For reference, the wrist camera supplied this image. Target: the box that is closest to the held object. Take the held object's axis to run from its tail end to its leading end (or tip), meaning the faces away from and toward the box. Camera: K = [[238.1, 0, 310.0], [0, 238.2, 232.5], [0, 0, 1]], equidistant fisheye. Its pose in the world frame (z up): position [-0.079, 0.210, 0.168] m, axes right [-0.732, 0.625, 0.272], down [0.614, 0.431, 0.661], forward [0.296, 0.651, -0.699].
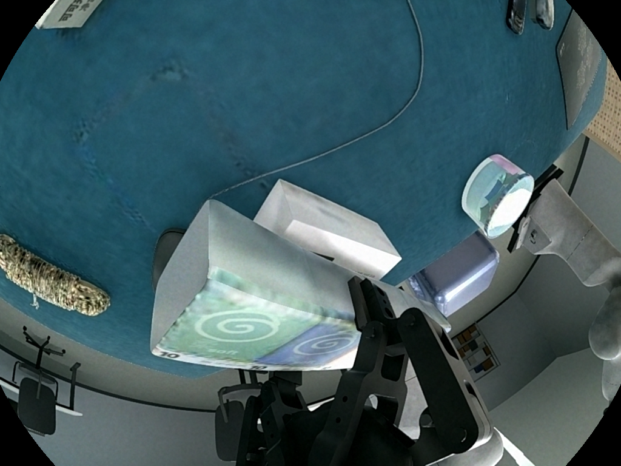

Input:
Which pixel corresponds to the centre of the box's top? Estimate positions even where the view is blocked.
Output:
[337, 268]
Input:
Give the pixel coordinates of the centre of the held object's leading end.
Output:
[347, 302]
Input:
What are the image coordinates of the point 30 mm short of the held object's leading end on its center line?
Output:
[360, 334]
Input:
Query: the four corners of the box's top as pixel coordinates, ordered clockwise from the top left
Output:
[293, 219], [402, 258], [362, 295], [252, 277]
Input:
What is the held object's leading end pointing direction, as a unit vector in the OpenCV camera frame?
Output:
[-0.26, -0.66, 0.70]
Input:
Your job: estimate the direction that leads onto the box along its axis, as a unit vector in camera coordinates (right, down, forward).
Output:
[-0.27, -0.66, 0.70]
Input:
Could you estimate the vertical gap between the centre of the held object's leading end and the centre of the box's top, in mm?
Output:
26.6 mm
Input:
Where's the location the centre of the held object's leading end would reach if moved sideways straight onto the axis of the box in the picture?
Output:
[349, 293]
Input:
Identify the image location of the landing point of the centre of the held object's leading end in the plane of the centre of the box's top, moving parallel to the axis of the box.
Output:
[336, 277]
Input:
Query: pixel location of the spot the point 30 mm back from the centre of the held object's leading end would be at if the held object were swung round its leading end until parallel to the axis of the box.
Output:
[360, 333]
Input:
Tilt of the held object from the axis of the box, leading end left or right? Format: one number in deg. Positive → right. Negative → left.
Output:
0
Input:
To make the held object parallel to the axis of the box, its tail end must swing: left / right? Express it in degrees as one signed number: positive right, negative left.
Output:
0
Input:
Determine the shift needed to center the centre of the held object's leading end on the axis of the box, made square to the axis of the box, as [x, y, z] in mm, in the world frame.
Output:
[-8.9, -10.3, 0.0]
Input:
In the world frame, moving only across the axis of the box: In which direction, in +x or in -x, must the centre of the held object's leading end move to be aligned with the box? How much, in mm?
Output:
-x, 8.9 mm
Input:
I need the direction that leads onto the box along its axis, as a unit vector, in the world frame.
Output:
[0.00, 0.00, -1.00]
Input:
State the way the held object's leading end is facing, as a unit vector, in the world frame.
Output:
[-0.01, 0.00, -1.00]
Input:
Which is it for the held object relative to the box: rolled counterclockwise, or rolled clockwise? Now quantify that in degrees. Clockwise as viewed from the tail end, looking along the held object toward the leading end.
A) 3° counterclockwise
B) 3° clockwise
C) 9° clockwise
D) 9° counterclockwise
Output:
C
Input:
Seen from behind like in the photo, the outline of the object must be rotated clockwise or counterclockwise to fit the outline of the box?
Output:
counterclockwise
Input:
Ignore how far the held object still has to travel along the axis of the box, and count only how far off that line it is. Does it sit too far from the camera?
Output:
Yes.
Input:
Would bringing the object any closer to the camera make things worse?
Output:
No
